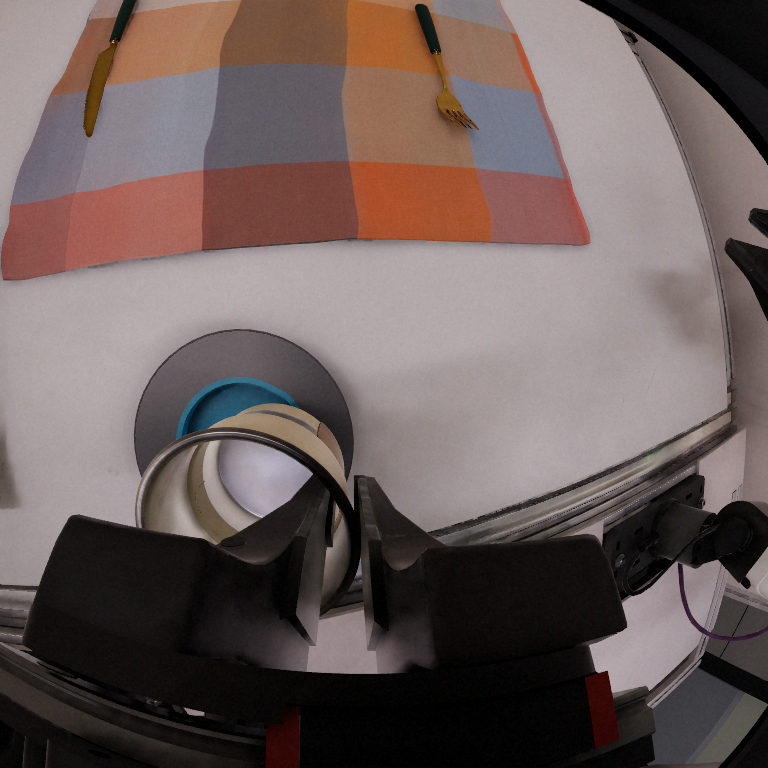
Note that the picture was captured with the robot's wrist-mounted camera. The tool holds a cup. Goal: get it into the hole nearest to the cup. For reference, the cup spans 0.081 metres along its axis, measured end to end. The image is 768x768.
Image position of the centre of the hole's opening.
(241, 445)
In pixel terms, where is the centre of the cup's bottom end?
(277, 465)
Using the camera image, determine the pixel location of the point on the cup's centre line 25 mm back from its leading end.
(268, 483)
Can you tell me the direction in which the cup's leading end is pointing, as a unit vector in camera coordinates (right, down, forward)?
[-0.11, -0.12, 0.99]
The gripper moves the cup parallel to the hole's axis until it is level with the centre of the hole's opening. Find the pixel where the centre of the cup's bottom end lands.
(277, 460)
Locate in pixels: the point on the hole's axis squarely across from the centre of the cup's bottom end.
(238, 449)
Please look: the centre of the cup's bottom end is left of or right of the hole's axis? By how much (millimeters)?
20.0 mm right
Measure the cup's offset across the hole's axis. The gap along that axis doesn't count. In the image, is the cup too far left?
No
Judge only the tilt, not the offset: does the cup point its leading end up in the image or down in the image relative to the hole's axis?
Up
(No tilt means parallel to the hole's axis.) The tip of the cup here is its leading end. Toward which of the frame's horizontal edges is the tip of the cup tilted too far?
Toward the top edge
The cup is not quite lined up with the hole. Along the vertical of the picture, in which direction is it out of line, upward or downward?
Downward
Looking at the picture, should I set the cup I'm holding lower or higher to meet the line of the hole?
higher
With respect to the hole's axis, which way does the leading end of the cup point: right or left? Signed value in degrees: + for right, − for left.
10
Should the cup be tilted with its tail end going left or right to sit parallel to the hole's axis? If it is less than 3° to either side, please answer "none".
Right
